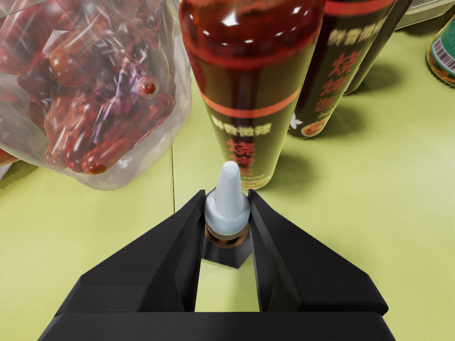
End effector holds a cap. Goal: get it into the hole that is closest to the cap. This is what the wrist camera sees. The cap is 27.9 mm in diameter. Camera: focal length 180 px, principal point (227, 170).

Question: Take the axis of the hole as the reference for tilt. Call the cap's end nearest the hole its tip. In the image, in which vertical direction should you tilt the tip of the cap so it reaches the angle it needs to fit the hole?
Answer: Up

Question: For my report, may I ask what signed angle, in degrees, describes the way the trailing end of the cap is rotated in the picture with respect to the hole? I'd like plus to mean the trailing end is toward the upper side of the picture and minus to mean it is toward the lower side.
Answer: +5°

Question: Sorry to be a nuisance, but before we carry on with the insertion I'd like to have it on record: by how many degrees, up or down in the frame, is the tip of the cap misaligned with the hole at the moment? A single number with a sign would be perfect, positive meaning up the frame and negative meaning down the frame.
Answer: -5°

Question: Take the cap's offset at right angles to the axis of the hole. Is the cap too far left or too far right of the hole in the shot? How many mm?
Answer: Left, 1.7 mm

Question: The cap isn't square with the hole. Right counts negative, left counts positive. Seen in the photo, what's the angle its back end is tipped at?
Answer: 8°

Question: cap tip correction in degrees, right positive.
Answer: -8

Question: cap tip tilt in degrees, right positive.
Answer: 8
